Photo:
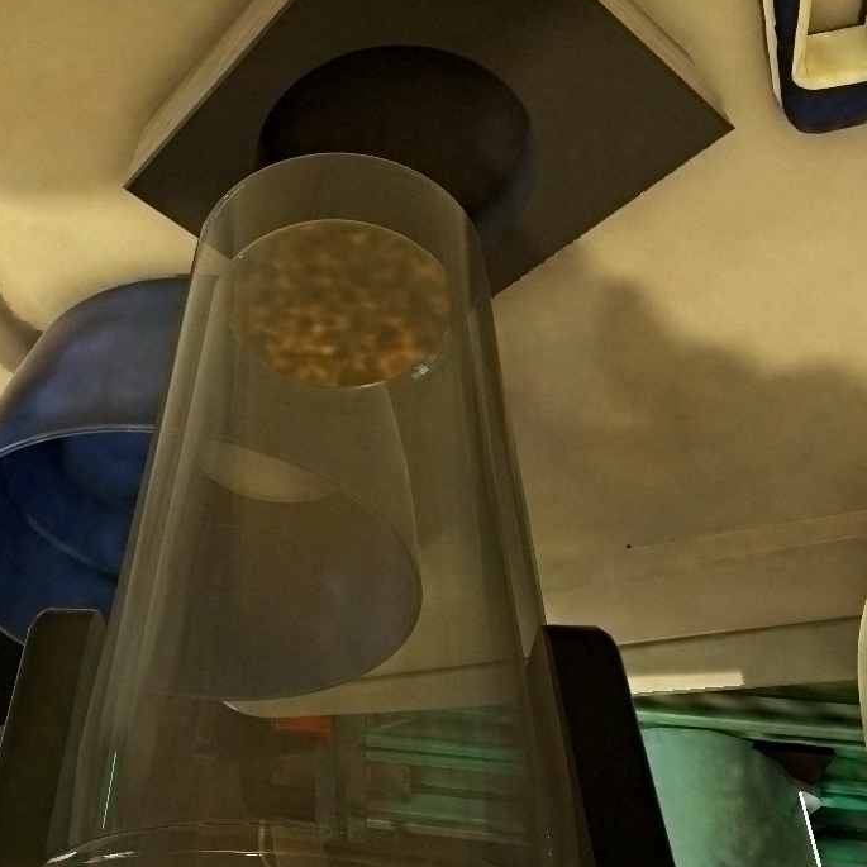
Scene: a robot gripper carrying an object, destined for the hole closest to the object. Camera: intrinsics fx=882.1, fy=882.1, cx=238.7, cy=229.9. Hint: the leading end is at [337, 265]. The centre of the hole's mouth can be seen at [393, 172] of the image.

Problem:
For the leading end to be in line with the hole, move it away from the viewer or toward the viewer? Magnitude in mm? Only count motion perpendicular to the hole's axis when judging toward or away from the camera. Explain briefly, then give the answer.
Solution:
Leading end at [337, 265], hole at [393, 172]
Gap along the axis ≈ 17.1 mm
Pushed straight in, it lands at [339, 203]
Its miss has a component of 30.3 px away from the viewer
Scale that way ≈ 4.74 px/mm
Offset = 30.3 / 4.74 = 6.4 mm
Answer: Toward, 6.4 mm

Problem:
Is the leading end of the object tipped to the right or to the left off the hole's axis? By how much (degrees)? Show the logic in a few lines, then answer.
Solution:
Leading end at [337, 265]
50 mm back along its center line: [327, 542]
If it were straight, that would be at [324, 542]
The difference has a component of 3.1 px to the right
At about 8.65 px/mm, that's 3.1 / 8.65 = 0.4 mm
Its back end leans asin(0.4 / 50) = 0° that way
Answer: 0°

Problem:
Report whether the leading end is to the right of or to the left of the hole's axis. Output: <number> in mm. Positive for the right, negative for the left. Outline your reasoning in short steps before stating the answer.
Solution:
Leading end at [337, 265], hole at [393, 172]
Gap along the axis ≈ 17.1 mm
Pushed straight in, it lands at [339, 203]
Its miss has a component of 53.3 px to the left
Scale that way ≈ 5.85 px/mm
Offset = 53.3 / 5.85 = 9.1 mm
Answer: -9.1
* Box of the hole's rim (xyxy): [255, 44, 538, 278]
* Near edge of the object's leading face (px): [334, 147]
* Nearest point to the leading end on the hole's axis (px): [395, 234]
